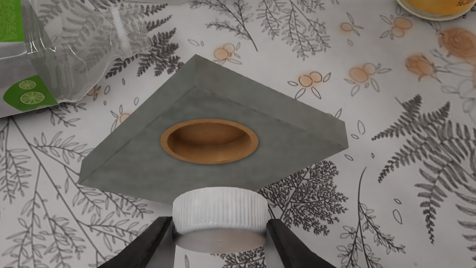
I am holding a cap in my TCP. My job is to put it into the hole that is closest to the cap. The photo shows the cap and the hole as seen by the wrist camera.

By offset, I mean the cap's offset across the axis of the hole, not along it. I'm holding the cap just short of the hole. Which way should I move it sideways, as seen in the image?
Left.
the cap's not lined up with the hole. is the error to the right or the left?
to the right
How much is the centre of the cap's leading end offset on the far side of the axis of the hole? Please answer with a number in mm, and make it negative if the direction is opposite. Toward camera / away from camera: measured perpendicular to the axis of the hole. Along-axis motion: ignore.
-8
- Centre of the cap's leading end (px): (220, 205)
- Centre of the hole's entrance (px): (209, 143)
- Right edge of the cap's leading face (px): (267, 204)
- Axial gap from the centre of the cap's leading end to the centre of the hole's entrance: 28 mm
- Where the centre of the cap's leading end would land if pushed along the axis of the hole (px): (220, 133)
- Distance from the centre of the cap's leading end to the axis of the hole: 9 mm
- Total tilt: 1°
